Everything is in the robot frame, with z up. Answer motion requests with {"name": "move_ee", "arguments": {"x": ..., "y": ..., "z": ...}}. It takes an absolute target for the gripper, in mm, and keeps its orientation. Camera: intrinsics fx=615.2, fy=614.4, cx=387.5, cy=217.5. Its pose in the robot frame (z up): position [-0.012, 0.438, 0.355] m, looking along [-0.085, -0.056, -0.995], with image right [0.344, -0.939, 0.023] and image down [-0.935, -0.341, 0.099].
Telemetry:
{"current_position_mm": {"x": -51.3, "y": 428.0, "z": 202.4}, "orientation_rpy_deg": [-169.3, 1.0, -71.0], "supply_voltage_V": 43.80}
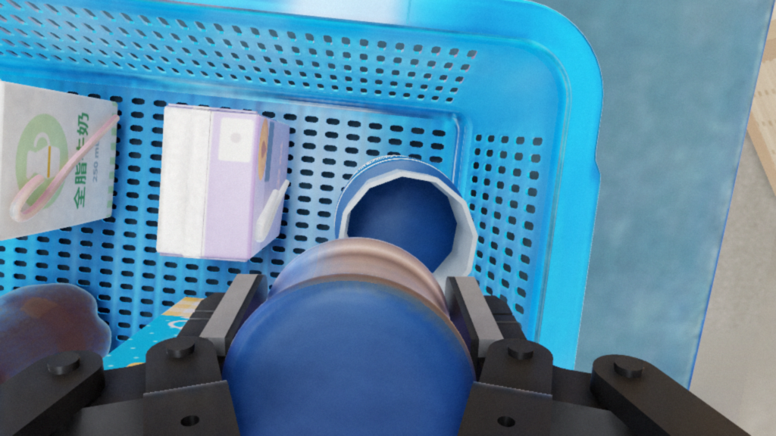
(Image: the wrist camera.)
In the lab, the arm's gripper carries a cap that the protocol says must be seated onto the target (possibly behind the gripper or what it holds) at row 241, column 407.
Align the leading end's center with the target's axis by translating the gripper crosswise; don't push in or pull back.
{"name": "move_ee", "arguments": {"x": -29.3, "y": 421.0, "z": 202.4}}
